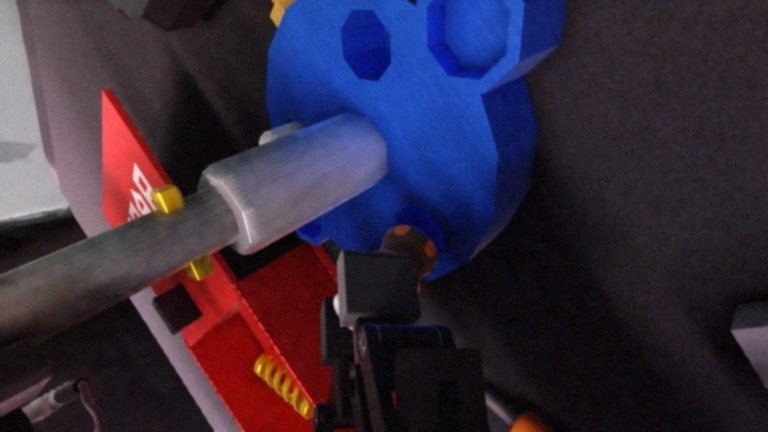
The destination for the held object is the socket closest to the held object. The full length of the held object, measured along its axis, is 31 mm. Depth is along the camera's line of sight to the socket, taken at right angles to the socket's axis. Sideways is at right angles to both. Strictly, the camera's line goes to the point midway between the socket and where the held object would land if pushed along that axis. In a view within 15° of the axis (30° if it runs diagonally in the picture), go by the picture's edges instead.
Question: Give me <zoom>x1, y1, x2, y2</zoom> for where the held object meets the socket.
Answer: <zoom>350, 170, 460, 280</zoom>
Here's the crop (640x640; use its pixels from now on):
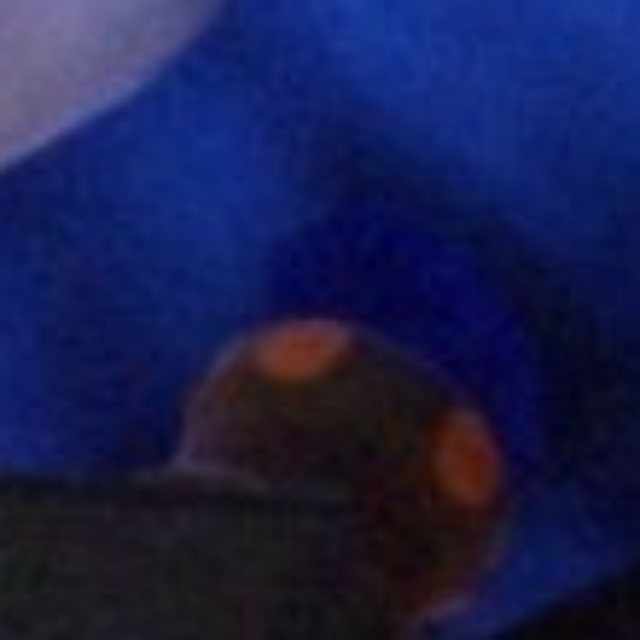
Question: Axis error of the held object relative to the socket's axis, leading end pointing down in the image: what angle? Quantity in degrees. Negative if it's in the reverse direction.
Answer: -13
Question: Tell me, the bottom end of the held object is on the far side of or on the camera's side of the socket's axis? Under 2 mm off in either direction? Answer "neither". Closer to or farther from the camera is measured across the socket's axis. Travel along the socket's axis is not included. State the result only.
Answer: neither
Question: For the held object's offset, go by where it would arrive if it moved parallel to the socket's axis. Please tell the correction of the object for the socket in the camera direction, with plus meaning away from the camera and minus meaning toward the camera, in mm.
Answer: +1 mm
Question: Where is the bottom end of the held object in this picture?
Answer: [368, 441]
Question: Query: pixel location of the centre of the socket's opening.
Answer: [398, 360]
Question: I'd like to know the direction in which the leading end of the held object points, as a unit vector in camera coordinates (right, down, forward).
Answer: [0.49, -0.57, 0.65]
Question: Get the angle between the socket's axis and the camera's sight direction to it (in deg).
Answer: 49
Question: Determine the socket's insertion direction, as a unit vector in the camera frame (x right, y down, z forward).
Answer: [0.66, -0.42, 0.63]
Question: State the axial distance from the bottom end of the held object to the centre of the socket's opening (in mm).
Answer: 6
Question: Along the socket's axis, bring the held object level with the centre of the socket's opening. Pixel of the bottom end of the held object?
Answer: [438, 388]
